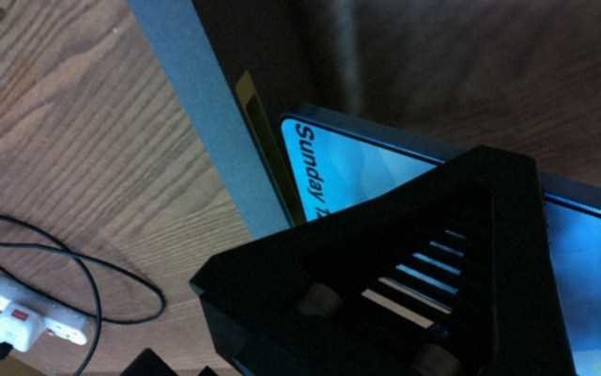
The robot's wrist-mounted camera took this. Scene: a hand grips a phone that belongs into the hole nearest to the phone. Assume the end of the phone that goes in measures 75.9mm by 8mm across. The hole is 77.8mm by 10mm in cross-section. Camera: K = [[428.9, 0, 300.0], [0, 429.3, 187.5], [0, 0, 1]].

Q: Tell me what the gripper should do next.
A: Swing the phone's back end 19° up in the image and 12° away from the camera, pivoting on its leading end. Then guide it straight in.
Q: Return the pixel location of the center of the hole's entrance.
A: [282, 178]
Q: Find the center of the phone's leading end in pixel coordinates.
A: [299, 178]
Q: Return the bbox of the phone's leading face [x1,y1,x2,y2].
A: [274, 106, 317, 234]
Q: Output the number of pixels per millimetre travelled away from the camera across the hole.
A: 1.0
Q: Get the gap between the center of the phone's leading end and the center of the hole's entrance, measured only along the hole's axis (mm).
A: 7.8 mm
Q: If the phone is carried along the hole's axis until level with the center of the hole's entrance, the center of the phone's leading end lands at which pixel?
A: [282, 178]
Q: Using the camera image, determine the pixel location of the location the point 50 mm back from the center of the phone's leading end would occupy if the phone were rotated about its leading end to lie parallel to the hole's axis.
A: [424, 177]
